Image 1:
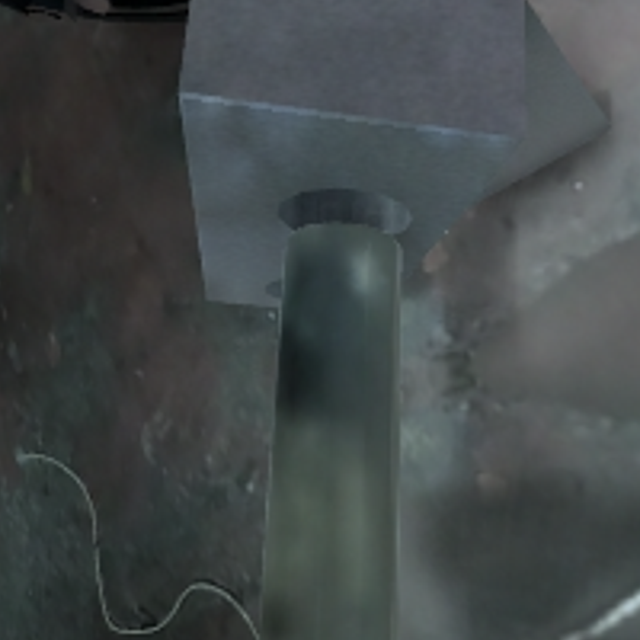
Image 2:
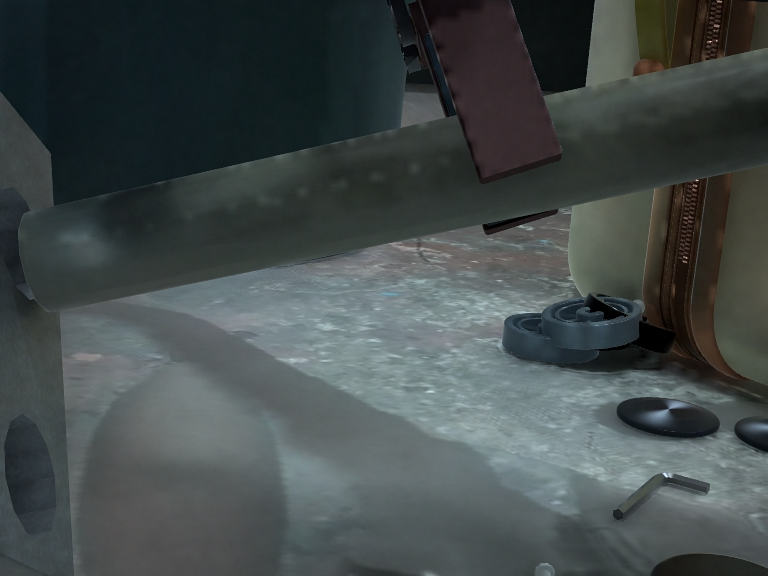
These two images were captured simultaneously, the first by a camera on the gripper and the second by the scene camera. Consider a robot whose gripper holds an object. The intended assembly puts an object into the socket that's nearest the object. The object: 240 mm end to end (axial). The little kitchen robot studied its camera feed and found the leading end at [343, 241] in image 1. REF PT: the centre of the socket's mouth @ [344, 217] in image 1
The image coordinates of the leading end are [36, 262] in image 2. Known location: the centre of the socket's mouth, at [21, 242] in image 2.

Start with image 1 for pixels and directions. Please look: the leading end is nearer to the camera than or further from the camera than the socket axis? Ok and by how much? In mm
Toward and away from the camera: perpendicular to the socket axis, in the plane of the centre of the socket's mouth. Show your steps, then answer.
Image 1: leading end at [343, 241], socket at [344, 217]
Image 2: leading end at [36, 262], socket at [21, 242]
Let g be the gap along the axis, d the offset away from image 1's camera, and s the offset to the right in image 1
s ≈ 0.0 mm
In image 1 it looks 5.7 mm out along the axis: 0.92 g + 0.38 d = 5.7
In image 2 it looks 6.0 mm across the axis (down is positive): 0.93 d + 0.38 s = 6.0
Solving: g = 3.5 mm, d = 6.5 mm
Answer: 6.5 mm further
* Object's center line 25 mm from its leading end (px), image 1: [336, 343]
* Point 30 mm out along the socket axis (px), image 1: [336, 344]
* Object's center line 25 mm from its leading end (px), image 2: [126, 243]
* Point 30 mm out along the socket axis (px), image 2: [129, 219]
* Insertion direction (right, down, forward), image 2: [-0.98, 0.21, 0.08]
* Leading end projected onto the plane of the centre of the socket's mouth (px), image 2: [23, 265]
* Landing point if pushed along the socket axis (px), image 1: [343, 227]
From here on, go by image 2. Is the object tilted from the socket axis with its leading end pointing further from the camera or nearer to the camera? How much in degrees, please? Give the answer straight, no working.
0°
